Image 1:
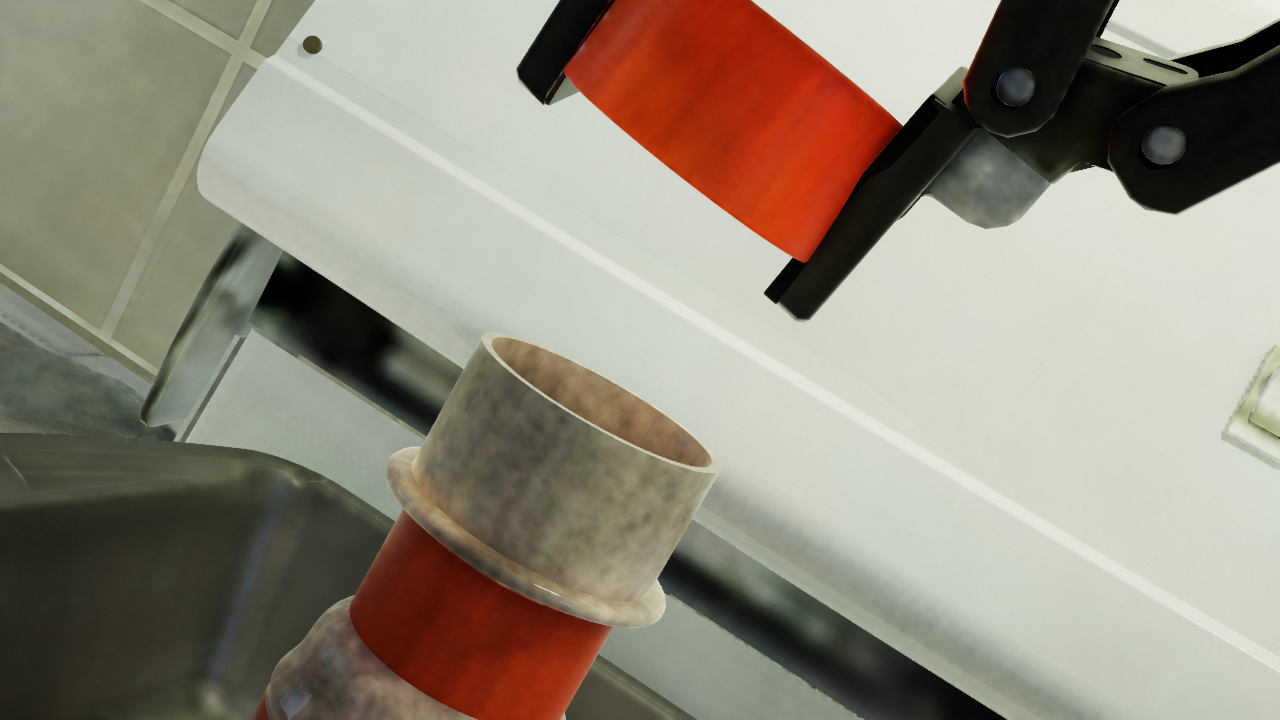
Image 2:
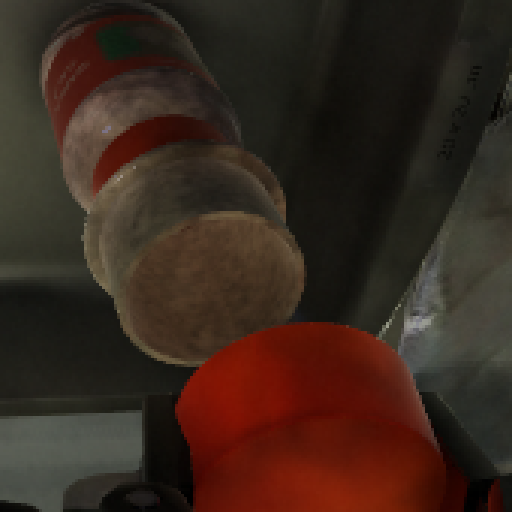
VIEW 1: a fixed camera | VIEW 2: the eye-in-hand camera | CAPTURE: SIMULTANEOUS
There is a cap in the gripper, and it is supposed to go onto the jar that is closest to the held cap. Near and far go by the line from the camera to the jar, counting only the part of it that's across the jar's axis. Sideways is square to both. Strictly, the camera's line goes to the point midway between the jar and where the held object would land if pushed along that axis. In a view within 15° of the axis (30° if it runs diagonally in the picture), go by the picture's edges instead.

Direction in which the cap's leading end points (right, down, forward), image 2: [-0.05, -0.65, 0.76]
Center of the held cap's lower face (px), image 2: [295, 418]
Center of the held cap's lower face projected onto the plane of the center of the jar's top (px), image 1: [572, 377]
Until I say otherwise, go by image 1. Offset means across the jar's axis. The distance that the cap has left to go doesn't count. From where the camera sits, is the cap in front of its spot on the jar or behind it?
behind
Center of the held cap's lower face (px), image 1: [687, 167]
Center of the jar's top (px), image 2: [213, 294]
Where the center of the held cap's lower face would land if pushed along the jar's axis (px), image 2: [240, 301]
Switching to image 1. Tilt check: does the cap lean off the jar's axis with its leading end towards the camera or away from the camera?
Away
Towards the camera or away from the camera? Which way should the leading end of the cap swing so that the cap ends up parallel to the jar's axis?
Towards
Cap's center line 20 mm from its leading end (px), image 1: [776, 52]
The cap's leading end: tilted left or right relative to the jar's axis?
Left
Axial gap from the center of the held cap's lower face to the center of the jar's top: 34 mm
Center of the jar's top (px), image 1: [603, 399]
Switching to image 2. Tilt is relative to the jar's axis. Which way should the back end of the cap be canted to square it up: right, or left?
It should be canted right.
